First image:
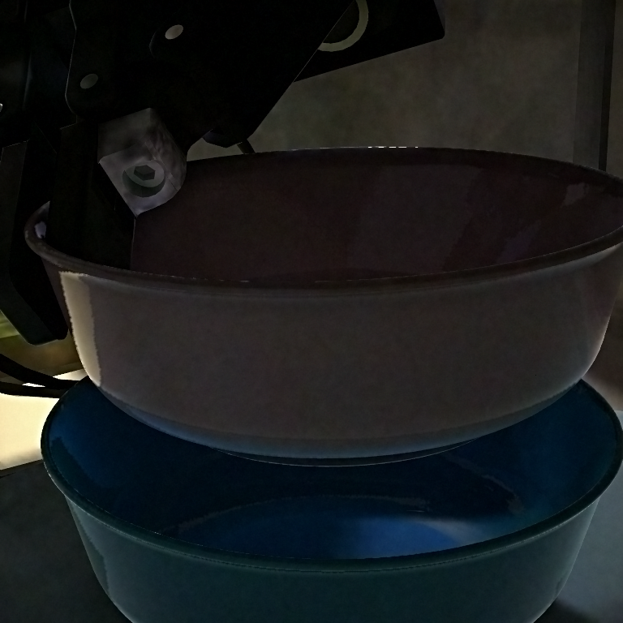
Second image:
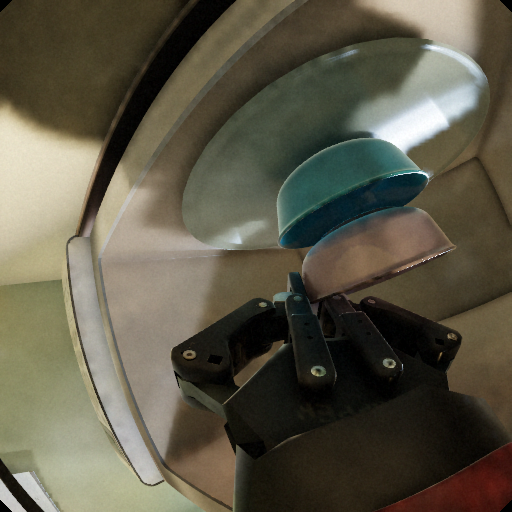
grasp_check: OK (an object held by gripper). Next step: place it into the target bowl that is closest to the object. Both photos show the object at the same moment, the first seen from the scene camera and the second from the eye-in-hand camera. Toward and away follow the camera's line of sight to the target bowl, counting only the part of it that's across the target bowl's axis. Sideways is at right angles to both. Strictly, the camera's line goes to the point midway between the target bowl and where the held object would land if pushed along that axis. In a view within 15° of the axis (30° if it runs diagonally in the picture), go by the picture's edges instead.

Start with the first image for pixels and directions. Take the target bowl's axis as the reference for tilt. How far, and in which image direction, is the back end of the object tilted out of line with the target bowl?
2° to the left
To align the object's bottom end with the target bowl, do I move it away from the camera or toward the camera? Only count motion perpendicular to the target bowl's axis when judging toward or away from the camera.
Away
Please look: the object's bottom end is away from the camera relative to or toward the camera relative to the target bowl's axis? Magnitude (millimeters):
8 mm toward
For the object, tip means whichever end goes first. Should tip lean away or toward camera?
away
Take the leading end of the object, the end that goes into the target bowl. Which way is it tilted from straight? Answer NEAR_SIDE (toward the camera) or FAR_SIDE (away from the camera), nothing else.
NEAR_SIDE
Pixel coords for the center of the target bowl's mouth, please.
(331, 421)
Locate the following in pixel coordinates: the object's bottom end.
(343, 405)
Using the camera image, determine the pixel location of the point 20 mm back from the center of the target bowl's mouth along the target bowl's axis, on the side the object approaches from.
(331, 328)
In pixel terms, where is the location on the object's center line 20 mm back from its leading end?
(339, 307)
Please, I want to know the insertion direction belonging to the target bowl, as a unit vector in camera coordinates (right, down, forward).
[0.00, 0.94, 0.35]
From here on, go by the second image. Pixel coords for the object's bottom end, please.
(360, 228)
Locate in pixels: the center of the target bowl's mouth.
(356, 216)
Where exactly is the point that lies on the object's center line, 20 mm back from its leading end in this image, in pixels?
(370, 253)
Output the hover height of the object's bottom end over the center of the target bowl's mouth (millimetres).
7
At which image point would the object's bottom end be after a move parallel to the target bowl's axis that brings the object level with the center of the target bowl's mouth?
(356, 219)
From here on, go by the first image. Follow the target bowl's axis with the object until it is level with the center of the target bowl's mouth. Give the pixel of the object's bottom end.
(342, 439)
